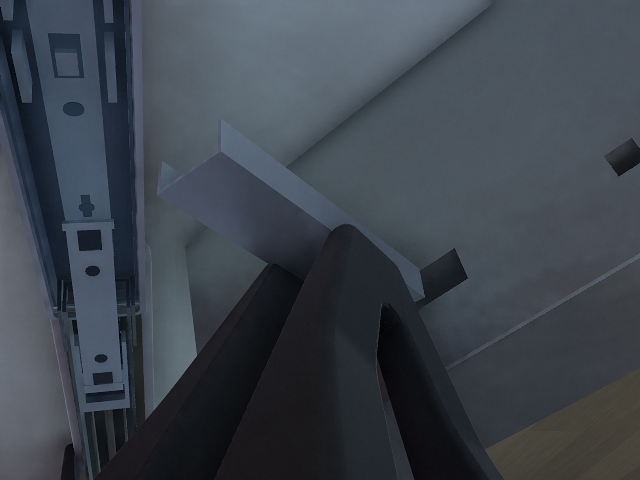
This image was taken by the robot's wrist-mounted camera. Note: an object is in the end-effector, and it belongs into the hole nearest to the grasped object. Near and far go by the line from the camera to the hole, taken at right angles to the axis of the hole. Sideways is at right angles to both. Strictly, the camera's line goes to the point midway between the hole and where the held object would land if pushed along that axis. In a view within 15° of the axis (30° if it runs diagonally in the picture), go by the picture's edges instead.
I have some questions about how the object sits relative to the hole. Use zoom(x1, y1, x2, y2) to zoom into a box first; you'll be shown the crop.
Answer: zoom(190, 100, 500, 410)
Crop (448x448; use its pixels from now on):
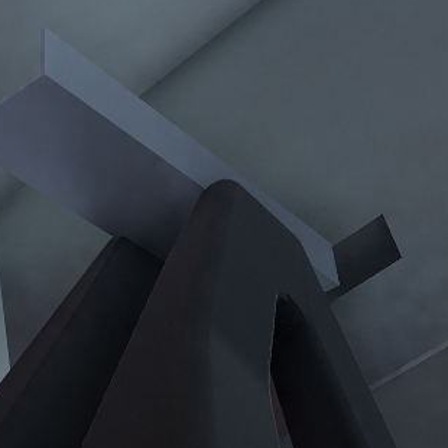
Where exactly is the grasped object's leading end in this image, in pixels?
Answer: (293, 284)
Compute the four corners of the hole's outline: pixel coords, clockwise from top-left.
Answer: (297, 269), (382, 213), (402, 257), (313, 313)
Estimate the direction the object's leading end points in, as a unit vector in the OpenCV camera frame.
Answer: [0.63, 0.44, 0.64]
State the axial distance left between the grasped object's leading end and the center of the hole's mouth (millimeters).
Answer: 4.3 mm
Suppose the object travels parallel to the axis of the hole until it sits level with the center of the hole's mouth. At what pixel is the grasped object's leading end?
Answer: (311, 296)
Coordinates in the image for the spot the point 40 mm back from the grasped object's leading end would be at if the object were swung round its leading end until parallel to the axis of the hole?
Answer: (77, 142)
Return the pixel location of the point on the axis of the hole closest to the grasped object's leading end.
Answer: (330, 251)
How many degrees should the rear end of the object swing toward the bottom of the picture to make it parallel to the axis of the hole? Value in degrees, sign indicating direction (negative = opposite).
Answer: 1
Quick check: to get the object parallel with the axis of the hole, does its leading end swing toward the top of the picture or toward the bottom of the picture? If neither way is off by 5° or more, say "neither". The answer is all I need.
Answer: neither
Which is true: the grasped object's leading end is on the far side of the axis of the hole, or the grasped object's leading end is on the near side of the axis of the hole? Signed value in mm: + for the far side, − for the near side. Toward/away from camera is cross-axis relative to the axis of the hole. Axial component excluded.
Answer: 1.9
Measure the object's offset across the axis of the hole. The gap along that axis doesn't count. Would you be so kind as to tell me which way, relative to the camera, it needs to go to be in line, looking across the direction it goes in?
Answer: Toward the camera
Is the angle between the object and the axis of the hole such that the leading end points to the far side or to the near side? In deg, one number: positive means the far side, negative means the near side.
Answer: -1
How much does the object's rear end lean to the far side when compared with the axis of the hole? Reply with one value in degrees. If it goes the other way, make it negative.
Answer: 1
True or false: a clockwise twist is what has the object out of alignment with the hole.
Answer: True
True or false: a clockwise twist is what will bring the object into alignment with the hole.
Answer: False
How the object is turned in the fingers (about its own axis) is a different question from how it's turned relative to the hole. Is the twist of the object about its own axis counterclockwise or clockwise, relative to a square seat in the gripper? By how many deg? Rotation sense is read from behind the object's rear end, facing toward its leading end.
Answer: Counterclockwise, 1°
